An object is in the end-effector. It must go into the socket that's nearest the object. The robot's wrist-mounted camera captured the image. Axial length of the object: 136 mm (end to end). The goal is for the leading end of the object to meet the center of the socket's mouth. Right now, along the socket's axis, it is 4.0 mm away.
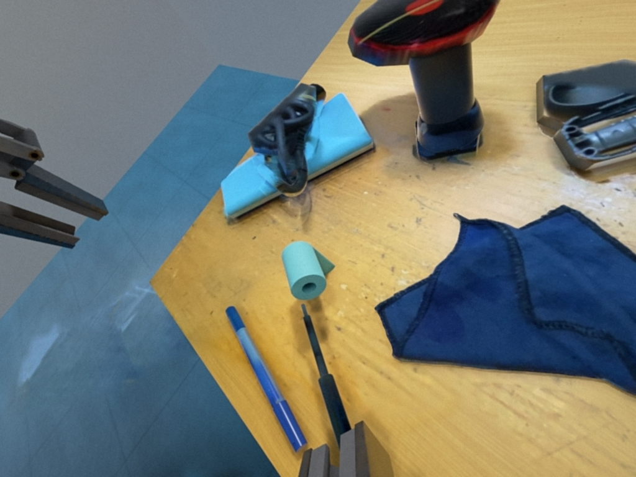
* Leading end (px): (302, 304)
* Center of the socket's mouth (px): (309, 287)
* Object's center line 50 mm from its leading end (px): (328, 384)
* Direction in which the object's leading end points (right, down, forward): [-0.30, -0.66, 0.69]
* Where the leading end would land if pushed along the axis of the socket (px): (301, 300)
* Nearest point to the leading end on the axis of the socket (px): (310, 292)

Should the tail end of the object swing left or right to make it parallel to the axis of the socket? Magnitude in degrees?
Left, 1°

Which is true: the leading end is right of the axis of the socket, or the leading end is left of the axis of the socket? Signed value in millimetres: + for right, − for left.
-7.1

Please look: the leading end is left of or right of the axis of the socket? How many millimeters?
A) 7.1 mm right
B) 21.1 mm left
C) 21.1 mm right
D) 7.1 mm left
D

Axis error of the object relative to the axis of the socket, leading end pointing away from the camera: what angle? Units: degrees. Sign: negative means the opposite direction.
-5

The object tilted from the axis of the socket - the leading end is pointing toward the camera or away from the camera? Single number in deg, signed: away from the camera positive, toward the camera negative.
-5

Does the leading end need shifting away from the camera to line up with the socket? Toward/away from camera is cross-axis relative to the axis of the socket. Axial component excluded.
No

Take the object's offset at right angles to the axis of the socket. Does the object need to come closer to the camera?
Yes.
